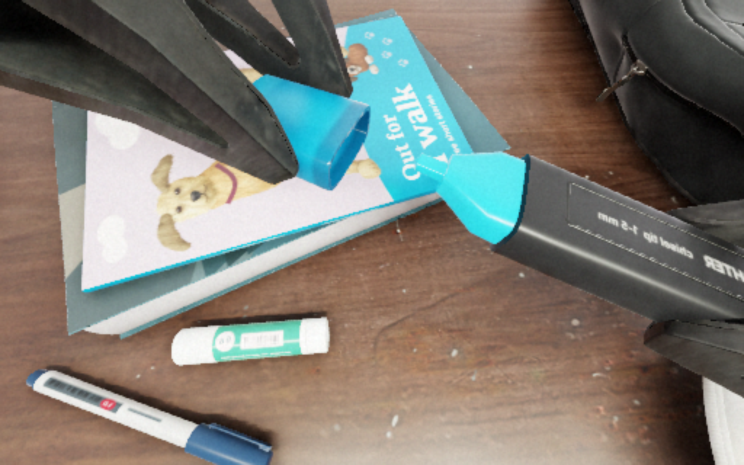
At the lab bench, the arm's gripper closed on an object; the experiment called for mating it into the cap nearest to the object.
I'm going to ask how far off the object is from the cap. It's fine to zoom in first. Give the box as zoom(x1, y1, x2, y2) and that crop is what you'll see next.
zoom(280, 0, 630, 350)
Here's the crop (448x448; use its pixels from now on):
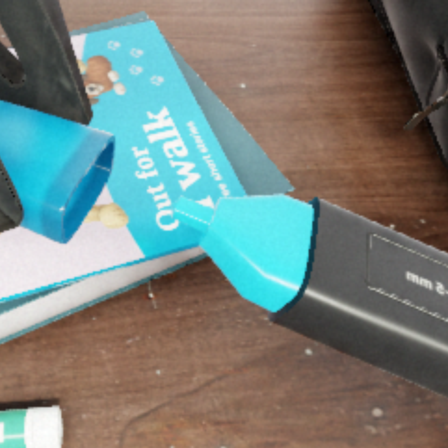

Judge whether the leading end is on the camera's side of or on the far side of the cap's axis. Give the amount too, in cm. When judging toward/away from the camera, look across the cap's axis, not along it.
camera's side, 0.36 cm

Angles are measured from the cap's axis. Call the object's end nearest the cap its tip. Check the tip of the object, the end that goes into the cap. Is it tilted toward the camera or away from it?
Toward the camera

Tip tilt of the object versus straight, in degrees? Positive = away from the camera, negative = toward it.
-5°

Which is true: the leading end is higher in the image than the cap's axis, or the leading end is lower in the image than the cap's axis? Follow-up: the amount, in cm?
higher, 0.26 cm

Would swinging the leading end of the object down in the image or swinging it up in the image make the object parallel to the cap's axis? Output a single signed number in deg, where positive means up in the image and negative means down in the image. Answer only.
-3

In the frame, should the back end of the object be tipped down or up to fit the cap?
up
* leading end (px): (171, 204)
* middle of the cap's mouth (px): (90, 188)
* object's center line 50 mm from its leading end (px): (412, 309)
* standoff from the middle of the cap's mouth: 1.76 cm
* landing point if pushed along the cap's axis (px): (89, 174)
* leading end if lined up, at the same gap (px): (168, 217)
